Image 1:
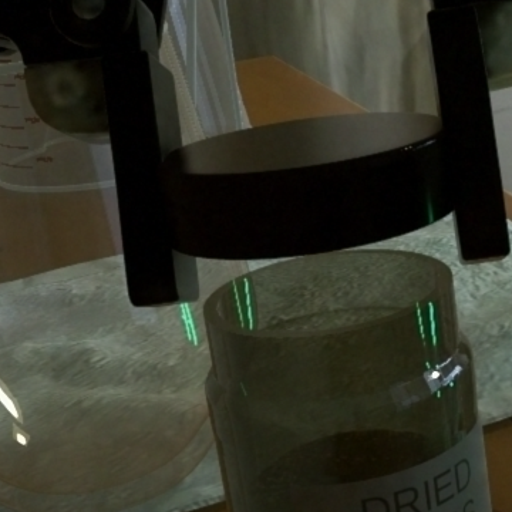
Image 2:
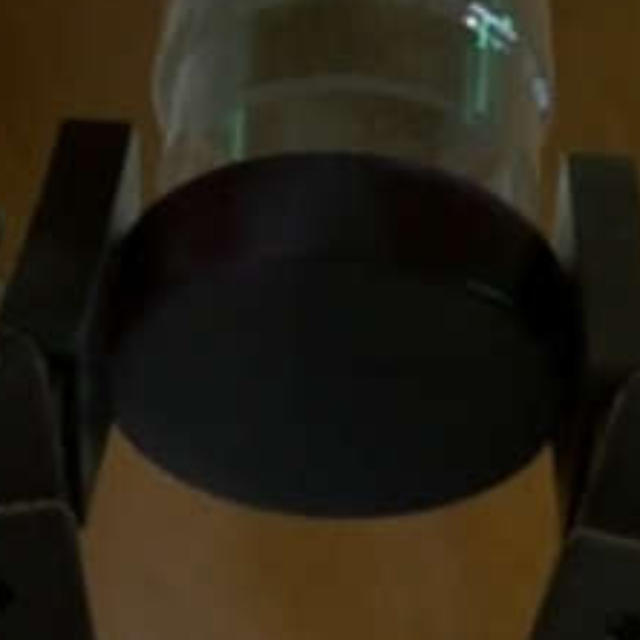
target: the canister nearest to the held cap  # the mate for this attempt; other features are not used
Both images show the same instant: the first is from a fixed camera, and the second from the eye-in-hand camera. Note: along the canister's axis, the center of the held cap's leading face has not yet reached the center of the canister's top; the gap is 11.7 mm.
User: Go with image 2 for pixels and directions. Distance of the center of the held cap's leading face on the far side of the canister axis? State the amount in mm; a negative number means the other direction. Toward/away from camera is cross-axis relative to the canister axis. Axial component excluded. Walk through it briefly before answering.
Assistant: Image 2: leading end at (340, 299), canister at (349, 201)
Image 1: leading end at (314, 218), canister at (328, 289)
Let g be the gap along the axis, d the offset away from image 2's camera, and s the offset to the right in image 2
s ≈ -0.4 mm
In image 2 it looks 9.6 mm out along the axis: 0.79 g + 0.61 d = 9.6
In image 1 it looks 10.9 mm out along the axis: 0.95 g - 0.32 d - 0.02 s = 10.9
Solving: g = 11.7 mm, d = 0.6 mm
=> 0.6
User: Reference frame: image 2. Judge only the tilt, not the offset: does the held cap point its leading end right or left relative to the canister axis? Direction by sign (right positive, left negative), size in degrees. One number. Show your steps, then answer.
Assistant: Leading end at (340, 299)
10 mm back along its center line: (335, 384)
If it were straight, that would be at (336, 387)
The difference has a component of 0.7 px left
At about 10.65 px/mm, that's 0.7 / 10.65 = 0.1 mm
Its back end leans asin(0.1 / 10) = 1° that way, so its leading end points right
=> 1
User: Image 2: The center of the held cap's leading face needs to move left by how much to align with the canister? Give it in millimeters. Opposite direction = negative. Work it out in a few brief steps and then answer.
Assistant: Leading end at (340, 299), canister at (349, 201)
Gap along the axis ≈ 11.7 mm
Pushed straight on, it lands at (345, 204)
Its miss has a component of 4.3 px left
Scale that way ≈ 9.92 px/mm
Offset = 4.3 / 9.92 = 0.4 mm
=> -0.4
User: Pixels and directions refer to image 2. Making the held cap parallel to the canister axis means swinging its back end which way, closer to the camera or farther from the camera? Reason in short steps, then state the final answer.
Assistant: Leading end at (340, 299)
10 mm back along its center line: (335, 384)
If it were straight, that would be at (336, 387)
The difference has a component of 2.9 px closer to the camera
At about 5.62 px/mm, that's 2.9 / 5.62 = 0.5 mm
Its back end leans asin(0.5 / 10) = 3° that way, so its leading end points farther from the camera
=> Farther
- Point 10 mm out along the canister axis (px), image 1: (319, 227)
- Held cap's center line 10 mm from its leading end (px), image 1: (305, 153)
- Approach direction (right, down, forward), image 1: [0.11, 0.95, 0.28]
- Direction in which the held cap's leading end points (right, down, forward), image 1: [0.12, 0.97, 0.23]
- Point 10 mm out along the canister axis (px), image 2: (346, 282)
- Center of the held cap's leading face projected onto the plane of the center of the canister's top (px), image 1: (325, 291)
